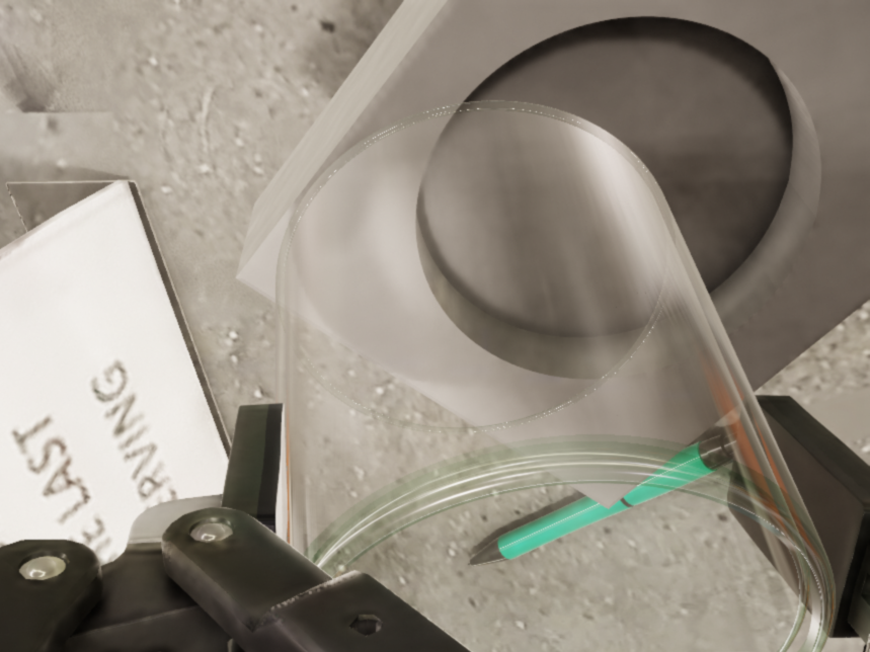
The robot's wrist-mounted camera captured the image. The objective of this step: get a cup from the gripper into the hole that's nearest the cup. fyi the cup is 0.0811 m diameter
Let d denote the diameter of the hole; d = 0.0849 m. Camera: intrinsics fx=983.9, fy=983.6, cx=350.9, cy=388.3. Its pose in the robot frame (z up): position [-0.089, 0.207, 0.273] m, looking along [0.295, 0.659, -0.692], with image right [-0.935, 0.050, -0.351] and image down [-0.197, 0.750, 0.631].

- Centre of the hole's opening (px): (614, 219)
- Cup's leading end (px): (473, 284)
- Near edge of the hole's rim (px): (574, 27)
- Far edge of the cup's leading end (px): (516, 421)
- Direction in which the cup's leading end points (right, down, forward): [-0.03, -0.65, 0.76]
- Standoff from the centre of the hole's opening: 17 mm
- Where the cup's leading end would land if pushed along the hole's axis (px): (468, 244)

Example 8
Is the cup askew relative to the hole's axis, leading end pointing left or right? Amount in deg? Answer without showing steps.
Left, 2.0 degrees

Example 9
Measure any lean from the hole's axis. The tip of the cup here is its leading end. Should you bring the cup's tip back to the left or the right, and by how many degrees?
The right, 2.0°

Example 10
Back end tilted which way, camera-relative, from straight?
Away from the camera.

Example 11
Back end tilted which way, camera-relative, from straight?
Away from the camera.

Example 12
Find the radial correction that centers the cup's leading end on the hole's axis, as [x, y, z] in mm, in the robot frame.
[-29.2, -5.2, -10.4]

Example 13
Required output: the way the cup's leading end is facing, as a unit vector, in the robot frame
[0.38, 0.01, -0.93]

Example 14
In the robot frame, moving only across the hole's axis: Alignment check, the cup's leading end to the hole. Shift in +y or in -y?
-y
